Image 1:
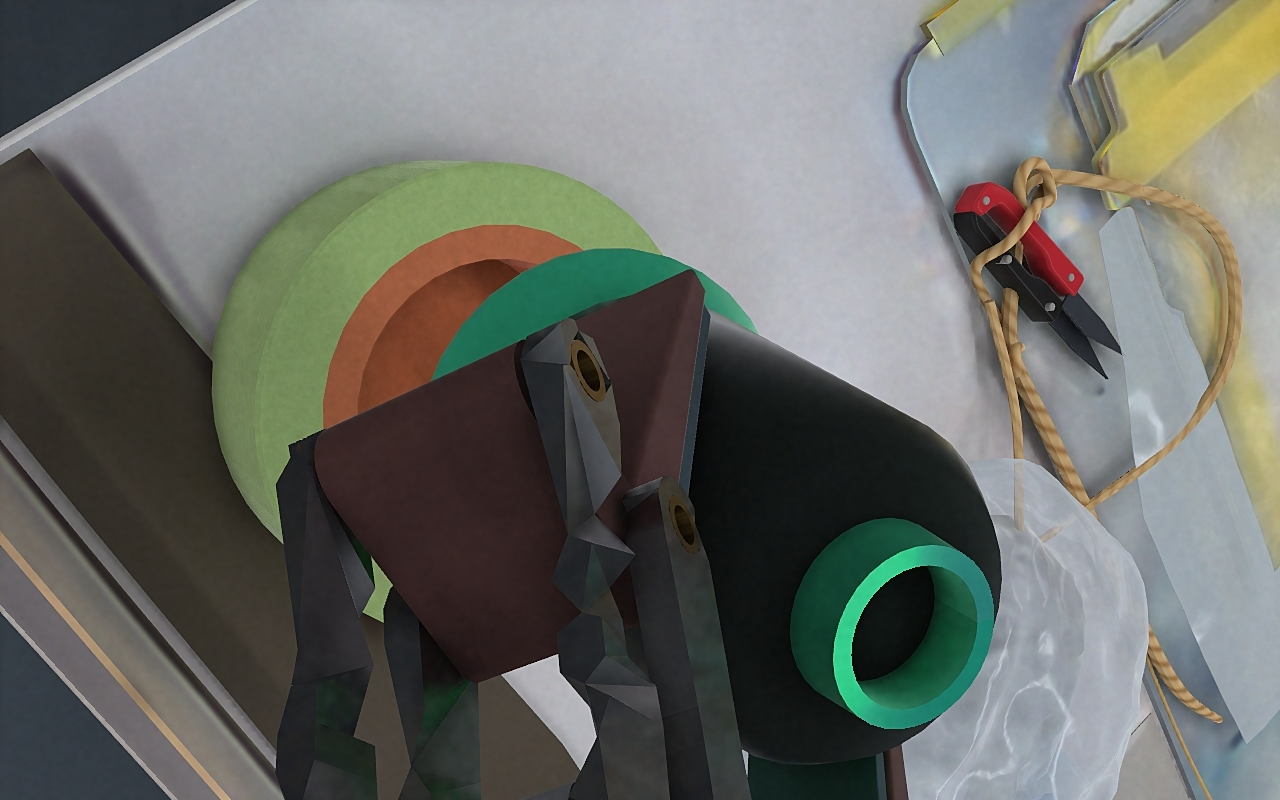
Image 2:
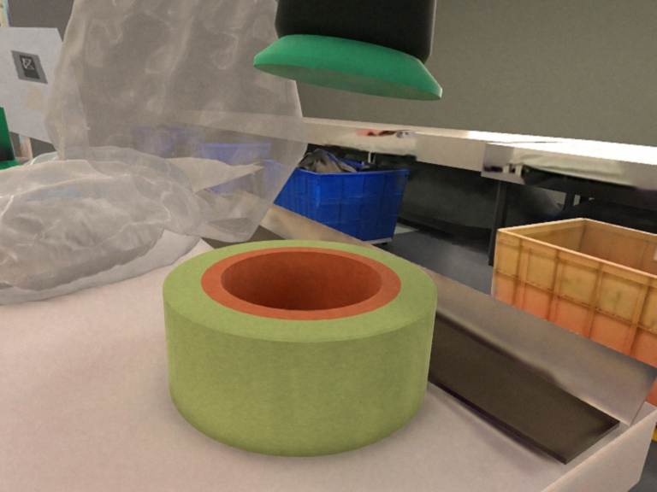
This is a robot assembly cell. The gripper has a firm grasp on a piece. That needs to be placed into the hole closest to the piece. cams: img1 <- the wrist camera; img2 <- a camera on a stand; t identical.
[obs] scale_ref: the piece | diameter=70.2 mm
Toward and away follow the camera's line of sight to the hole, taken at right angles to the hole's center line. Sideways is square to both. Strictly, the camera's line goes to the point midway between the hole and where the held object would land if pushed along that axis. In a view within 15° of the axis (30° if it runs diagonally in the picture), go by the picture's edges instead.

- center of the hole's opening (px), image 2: (302, 276)
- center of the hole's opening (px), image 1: (498, 406)

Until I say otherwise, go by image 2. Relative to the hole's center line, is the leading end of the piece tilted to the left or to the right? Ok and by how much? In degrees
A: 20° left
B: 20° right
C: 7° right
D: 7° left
D

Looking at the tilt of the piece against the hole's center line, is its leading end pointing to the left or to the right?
left
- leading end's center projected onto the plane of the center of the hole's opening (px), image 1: (440, 375)

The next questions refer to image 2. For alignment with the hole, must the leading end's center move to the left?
yes

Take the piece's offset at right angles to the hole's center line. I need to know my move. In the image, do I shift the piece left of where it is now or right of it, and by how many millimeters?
Left of it, 14.9 mm
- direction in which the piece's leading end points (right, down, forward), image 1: [-0.39, -0.21, 0.90]
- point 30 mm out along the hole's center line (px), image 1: (553, 429)
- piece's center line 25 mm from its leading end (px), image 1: (660, 477)
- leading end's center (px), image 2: (347, 83)

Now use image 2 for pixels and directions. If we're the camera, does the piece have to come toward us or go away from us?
away from us

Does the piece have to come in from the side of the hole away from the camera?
No
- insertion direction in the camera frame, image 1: [-0.50, -0.17, 0.85]

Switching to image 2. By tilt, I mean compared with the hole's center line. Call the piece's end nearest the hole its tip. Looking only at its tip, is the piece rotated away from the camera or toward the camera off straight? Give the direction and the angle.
Toward the camera, 2°

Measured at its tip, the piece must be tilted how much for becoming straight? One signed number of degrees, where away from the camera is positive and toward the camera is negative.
+2°
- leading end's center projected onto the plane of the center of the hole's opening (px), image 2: (336, 284)
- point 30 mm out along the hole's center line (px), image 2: (304, 209)
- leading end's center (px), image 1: (604, 441)
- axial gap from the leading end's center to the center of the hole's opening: 80.0 mm
